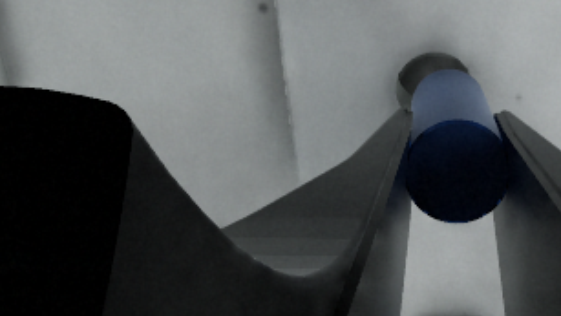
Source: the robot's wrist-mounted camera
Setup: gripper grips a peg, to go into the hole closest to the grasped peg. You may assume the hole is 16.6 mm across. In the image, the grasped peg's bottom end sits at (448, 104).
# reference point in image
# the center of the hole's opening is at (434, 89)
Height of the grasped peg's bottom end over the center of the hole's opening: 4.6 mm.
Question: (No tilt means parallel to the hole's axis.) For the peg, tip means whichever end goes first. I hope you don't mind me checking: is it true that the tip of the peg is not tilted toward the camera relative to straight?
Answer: Yes

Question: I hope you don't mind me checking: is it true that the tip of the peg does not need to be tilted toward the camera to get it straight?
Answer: No

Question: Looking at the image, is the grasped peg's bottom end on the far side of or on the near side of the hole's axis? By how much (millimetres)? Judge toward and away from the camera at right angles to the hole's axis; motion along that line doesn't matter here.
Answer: far side, 2.3 mm

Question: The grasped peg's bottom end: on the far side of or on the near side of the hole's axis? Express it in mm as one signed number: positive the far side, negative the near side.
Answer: 2.3

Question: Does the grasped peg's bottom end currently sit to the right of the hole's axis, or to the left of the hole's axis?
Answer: right

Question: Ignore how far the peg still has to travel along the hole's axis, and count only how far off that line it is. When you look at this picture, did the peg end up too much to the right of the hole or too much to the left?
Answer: right

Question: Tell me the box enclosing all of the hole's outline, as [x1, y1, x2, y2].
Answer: [396, 53, 472, 123]

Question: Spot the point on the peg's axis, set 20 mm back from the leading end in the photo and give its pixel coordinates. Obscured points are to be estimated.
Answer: (451, 126)

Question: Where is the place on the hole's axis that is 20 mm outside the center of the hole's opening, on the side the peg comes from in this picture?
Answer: (439, 126)

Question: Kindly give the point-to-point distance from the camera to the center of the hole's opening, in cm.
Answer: 15.9 cm

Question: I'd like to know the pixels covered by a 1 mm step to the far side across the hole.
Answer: 4.2

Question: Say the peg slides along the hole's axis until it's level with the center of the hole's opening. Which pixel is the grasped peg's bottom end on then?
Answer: (447, 97)

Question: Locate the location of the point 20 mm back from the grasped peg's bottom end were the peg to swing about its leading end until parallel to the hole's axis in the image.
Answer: (455, 145)
